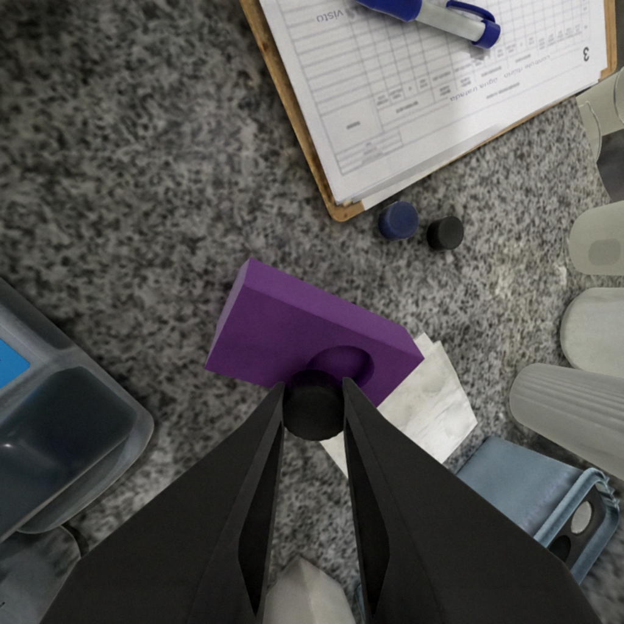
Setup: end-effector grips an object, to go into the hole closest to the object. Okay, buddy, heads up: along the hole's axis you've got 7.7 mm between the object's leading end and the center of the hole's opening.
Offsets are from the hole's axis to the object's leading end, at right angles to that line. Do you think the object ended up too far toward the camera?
No

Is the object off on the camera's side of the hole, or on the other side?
the other side

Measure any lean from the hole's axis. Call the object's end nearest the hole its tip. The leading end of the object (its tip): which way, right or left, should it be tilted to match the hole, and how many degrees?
Left, 3°

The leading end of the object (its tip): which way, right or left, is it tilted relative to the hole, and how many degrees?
Right, 3°

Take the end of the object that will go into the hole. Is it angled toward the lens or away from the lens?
Away from the lens

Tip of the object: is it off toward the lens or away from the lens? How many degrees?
Away from the lens, 14°

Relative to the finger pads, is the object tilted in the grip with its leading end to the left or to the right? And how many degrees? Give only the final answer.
1° left

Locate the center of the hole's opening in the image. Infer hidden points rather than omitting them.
(340, 371)

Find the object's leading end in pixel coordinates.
(313, 394)

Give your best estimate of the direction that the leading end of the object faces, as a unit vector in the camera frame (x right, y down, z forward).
[0.00, -0.34, 0.94]

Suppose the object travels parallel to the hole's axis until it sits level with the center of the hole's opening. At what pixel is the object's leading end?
(311, 381)

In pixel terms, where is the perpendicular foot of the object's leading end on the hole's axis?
(343, 385)

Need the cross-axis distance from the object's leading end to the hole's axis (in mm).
13.5
